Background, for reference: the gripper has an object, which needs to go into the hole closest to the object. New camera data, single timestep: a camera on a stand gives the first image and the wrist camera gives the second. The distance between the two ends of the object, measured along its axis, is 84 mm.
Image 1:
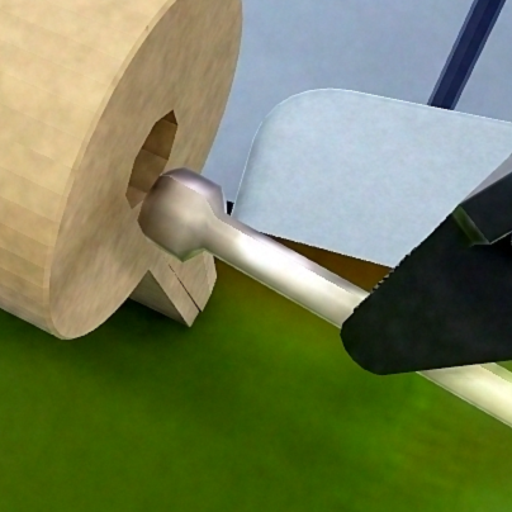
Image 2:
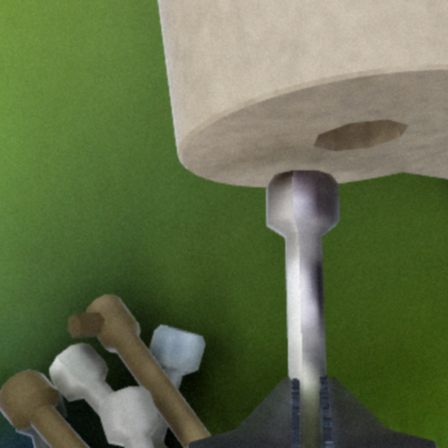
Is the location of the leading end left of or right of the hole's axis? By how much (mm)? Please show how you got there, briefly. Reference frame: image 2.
Leading end at [301, 177], hole at [360, 135]
Gap along the axis ≈ 5.6 mm
Pushed straight in, it lands at [296, 141]
Its miss has a component of 64.6 px left
Scale that way ≈ 6.59 px/mm
Offset = 64.6 / 6.59 = 9.8 mm
Answer: 9.8 mm left
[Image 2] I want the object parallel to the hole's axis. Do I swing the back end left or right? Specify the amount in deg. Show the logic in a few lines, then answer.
Leading end at [301, 177]
30 mm back along its center line: [307, 380]
If it were straight, that would be at [332, 377]
The difference has a component of 25.2 px left
At about 6.99 px/mm, that's 25.2 / 6.99 = 3.6 mm
Its back end leans asin(3.6 / 30) = 7° that way, so its leading end points right
Answer: 7° right
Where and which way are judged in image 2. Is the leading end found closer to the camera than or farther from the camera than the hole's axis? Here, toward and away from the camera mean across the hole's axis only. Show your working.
Image 2: leading end at [301, 177], hole at [360, 135]
Image 1: leading end at [157, 199], hole at [152, 159]
Let g be the gap along the axis, d the offset away from image 2's camera, and s the offset to the right in image 2
s ≈ -9.8 mm
In image 2 it looks 4.6 mm out along the axis: 0.96 g + 0.28 d + 0.01 s = 4.6
In image 1 it looks 4.5 mm across the axis (down is positive): 0.76 d - 0.65 s = 4.5
Solving: g = 5.6 mm, d = -2.5 mm
Answer: closer
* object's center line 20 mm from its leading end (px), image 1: [288, 273]
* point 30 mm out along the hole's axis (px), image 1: [352, 249]
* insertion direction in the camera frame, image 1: [-0.84, -0.39, 0.37]
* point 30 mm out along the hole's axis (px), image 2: [393, 330]
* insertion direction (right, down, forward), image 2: [-0.15, -0.95, 0.27]
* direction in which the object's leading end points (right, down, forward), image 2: [-0.03, -0.96, 0.27]
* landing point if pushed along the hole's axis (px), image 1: [120, 182]
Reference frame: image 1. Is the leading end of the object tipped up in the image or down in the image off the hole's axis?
up
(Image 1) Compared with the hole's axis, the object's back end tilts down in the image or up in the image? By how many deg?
5° down
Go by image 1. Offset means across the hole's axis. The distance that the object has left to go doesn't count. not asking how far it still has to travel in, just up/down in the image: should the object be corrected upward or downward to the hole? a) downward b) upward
b
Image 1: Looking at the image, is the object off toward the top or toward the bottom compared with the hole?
It's off toward the bottom of the image.
